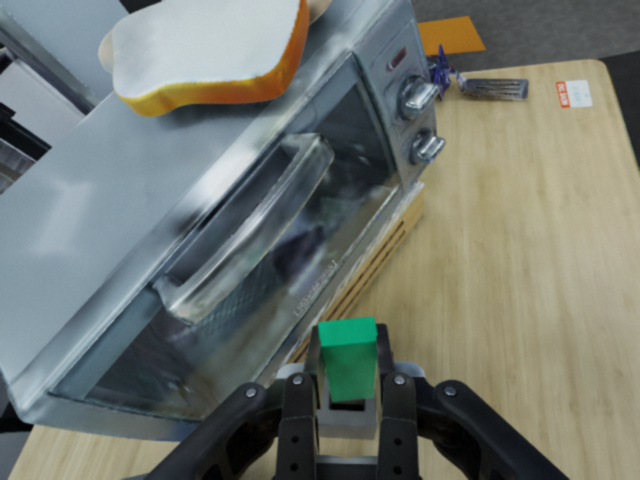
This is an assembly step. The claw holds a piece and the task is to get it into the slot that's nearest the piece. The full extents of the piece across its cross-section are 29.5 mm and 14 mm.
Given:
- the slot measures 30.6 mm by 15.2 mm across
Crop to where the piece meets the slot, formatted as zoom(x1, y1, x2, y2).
zoom(240, 290, 410, 460)
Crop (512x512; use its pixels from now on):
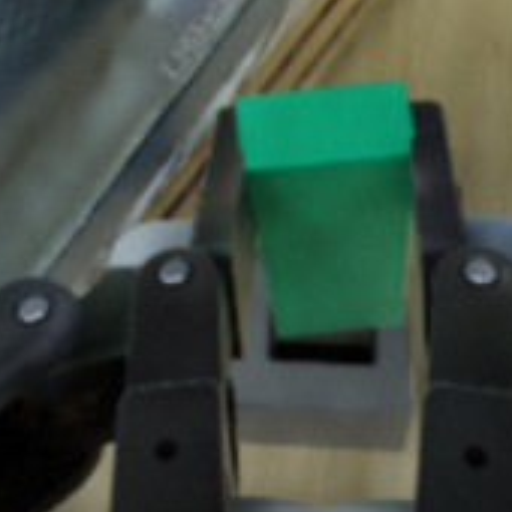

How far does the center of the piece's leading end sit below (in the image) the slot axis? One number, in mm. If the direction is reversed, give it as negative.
6.7

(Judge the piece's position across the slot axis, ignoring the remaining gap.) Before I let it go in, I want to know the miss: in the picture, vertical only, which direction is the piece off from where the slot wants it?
Down

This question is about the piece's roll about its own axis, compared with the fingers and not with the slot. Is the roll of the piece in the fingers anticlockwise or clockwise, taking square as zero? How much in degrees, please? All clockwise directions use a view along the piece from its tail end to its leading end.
6° anticlockwise

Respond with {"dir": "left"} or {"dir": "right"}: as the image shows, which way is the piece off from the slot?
{"dir": "right"}

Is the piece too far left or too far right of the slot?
right

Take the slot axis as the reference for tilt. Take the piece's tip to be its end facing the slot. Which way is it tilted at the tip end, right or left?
right

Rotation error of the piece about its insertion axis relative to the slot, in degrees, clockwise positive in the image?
-7

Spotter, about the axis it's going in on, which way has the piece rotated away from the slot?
Counterclockwise

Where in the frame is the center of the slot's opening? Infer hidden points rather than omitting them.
[322, 333]

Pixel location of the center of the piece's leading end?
[336, 300]

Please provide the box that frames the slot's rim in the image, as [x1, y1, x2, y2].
[266, 302, 378, 365]

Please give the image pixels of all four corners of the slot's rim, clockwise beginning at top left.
[268, 302], [376, 306], [378, 365], [266, 360]

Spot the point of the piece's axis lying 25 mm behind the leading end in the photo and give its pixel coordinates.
[333, 262]

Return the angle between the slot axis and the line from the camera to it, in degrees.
16

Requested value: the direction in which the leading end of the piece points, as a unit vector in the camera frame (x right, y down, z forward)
[0.09, 0.67, 0.74]

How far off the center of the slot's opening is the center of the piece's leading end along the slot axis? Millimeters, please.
Hard to tell from this far: about 26 to 57 mm. A closer look would settle it.

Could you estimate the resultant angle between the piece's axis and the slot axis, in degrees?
2

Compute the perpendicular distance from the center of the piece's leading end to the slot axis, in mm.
7.4
